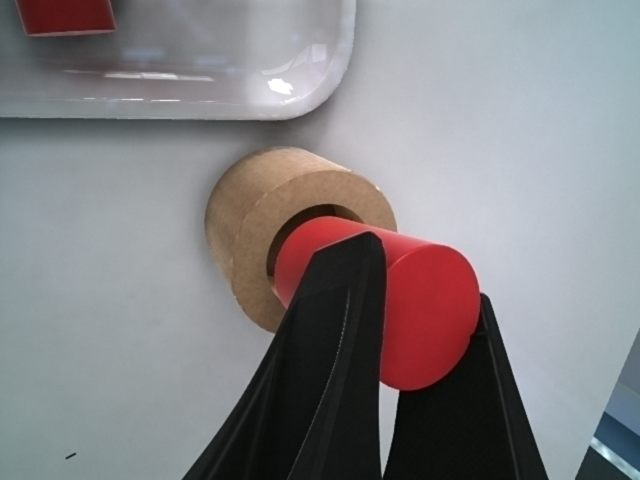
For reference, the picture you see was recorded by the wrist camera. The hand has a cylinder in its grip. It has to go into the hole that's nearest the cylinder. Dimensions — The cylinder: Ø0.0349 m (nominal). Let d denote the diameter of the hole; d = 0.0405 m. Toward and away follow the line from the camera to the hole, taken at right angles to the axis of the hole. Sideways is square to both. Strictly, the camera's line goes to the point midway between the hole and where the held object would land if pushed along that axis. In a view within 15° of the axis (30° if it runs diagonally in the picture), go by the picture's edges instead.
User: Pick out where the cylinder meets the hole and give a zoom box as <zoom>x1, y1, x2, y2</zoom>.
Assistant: <zoom>190, 120, 490, 420</zoom>
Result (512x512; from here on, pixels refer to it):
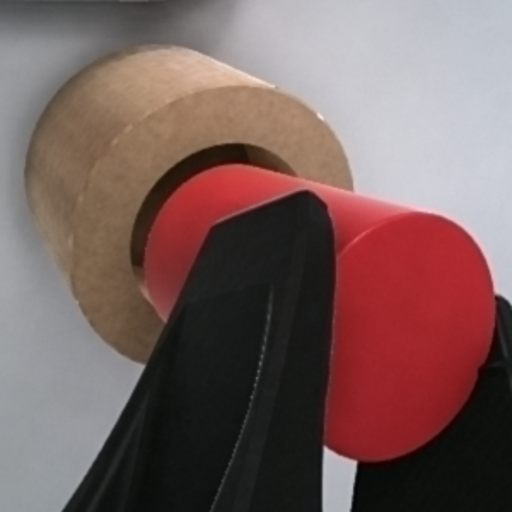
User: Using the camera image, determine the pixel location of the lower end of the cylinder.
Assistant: (228, 255)
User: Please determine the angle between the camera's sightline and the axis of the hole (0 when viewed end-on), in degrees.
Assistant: 34.0°
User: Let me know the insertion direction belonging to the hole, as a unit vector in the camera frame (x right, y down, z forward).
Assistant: [-0.41, -0.34, 0.85]
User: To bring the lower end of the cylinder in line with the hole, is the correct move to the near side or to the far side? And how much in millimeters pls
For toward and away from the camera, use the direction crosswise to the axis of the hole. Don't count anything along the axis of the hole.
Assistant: Far side, 5 mm
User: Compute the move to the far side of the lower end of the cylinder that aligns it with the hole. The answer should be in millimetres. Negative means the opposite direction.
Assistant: +5
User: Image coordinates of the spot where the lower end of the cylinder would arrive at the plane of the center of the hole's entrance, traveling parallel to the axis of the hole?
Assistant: (202, 230)
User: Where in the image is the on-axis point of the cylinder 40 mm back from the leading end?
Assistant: (361, 319)
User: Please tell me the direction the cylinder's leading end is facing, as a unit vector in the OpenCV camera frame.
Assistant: [-0.47, -0.18, 0.86]
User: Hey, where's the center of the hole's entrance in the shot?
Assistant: (223, 237)
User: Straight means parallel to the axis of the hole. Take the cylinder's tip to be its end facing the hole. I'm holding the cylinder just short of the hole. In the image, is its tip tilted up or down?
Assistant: Down
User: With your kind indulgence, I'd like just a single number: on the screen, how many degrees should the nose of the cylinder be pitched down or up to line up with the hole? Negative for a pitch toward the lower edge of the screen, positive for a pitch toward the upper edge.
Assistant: +9.5°
